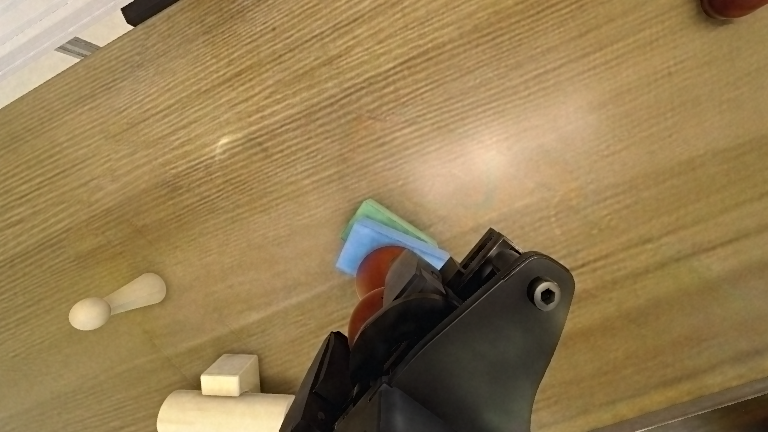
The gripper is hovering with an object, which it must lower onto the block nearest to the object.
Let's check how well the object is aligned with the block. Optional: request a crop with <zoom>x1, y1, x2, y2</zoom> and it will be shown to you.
<zoom>260, 140, 470, 350</zoom>
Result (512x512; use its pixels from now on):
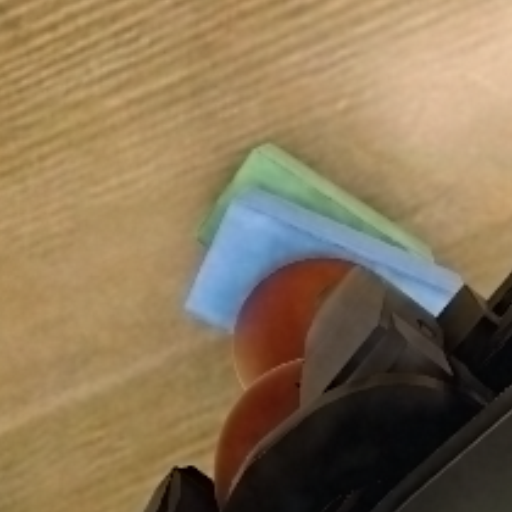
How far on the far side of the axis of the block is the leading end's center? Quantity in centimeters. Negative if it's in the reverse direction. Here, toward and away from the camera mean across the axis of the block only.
0.62
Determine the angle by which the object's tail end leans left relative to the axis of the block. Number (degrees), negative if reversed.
-3.9
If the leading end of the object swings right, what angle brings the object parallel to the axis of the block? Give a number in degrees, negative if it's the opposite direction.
3.9
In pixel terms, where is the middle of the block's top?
(324, 308)
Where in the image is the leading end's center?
(323, 344)
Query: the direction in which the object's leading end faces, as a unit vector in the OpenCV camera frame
[0.03, -0.12, 0.99]
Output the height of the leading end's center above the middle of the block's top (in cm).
0.61 cm
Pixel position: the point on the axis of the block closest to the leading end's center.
(322, 316)
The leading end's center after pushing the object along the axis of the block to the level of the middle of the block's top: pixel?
(325, 336)
